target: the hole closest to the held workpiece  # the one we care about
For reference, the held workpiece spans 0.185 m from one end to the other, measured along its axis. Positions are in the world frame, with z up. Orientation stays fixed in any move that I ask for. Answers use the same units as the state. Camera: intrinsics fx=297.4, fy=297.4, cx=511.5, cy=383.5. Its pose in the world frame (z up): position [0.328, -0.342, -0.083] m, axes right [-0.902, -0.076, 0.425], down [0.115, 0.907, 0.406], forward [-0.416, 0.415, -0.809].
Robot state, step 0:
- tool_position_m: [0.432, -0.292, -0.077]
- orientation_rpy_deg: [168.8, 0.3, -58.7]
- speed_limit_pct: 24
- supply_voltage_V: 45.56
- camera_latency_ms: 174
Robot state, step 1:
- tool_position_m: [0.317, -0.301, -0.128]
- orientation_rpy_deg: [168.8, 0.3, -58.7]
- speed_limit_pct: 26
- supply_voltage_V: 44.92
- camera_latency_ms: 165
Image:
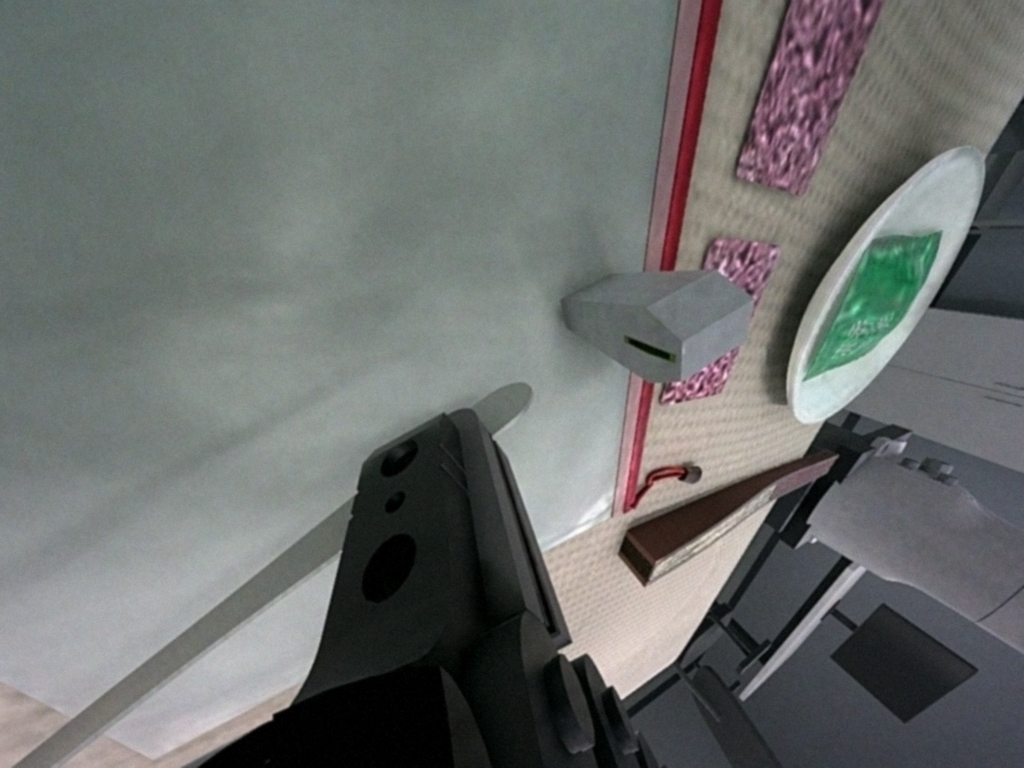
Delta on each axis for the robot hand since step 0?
[-0.115, -0.009, -0.051]

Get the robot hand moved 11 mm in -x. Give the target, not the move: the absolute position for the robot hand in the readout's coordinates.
[0.306, -0.301, -0.128]

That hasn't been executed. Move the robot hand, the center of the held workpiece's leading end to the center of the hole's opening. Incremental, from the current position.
[-0.035, -0.007, 0.000]
